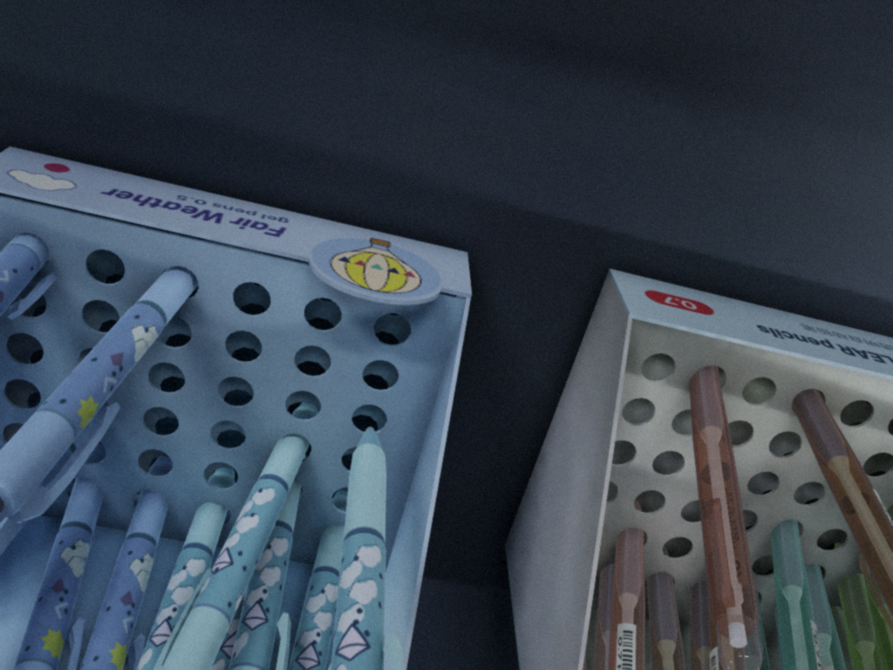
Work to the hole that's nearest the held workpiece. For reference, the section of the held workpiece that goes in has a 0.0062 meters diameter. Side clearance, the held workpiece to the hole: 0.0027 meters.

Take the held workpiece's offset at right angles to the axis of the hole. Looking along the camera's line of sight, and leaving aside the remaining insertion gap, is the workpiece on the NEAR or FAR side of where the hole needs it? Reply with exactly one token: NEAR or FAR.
FAR

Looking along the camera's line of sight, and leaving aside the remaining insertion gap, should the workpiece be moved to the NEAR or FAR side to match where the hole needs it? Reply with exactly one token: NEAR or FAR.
NEAR

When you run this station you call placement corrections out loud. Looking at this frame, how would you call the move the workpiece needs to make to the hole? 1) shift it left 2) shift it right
2

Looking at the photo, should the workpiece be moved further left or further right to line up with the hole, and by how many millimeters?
Further right, 2.2 mm
